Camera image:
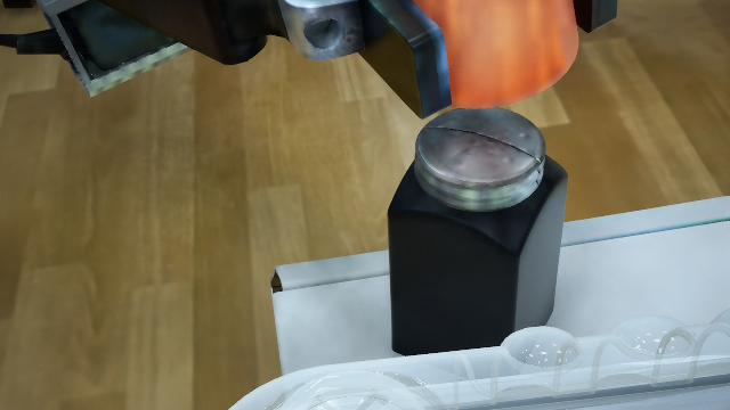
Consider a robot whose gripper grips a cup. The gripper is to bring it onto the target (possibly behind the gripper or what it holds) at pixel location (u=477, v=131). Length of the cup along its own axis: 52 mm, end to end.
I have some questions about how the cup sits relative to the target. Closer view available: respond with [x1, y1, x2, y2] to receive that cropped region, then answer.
[300, 0, 590, 290]
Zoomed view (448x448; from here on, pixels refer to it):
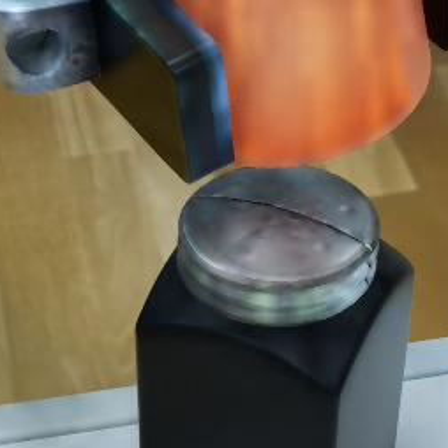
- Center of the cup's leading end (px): (285, 74)
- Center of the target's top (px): (274, 202)
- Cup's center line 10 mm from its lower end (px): (279, 18)
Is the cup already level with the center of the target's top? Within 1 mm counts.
No
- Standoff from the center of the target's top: 23 mm
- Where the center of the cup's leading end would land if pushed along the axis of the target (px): (284, 206)
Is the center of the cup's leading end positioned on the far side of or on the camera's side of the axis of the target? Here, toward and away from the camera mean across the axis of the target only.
Camera's side
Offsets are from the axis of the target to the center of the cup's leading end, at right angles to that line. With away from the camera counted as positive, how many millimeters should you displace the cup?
1 mm
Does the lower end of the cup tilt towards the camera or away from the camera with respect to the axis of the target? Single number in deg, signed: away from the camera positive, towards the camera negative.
7
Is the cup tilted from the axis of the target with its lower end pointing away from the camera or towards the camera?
Away
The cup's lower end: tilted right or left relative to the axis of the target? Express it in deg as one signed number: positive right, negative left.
5
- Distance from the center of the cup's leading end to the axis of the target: 2 mm
